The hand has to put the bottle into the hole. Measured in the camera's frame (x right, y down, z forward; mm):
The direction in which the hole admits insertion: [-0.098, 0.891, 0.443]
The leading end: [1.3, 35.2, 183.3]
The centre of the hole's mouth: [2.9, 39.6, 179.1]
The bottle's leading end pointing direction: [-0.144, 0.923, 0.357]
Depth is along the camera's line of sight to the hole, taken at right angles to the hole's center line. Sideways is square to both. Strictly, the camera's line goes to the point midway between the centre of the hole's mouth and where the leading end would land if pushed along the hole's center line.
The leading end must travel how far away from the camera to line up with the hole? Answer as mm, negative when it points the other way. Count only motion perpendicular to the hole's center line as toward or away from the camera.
-5.5
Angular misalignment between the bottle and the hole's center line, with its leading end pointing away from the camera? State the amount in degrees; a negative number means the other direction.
-5
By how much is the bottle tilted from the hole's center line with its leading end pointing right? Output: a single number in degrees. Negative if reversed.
-2
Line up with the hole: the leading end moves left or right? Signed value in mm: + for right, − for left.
2.3
